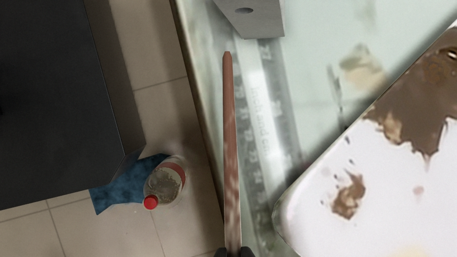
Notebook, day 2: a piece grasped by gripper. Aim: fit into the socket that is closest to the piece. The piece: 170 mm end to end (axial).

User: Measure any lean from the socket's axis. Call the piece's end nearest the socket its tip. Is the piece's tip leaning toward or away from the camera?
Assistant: It's leaning toward the camera.
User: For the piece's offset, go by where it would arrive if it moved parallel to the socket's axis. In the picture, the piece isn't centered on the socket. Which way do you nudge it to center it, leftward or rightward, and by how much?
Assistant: Rightward, 5.5 mm
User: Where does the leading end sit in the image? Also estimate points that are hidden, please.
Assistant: (227, 51)
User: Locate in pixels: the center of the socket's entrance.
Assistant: (243, 10)
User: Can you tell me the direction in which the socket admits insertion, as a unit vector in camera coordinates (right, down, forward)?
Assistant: [-0.02, -1.00, -0.08]
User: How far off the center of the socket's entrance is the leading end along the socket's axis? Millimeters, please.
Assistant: 12.0 mm
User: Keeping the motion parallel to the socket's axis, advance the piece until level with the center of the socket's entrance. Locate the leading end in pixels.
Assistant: (226, 12)
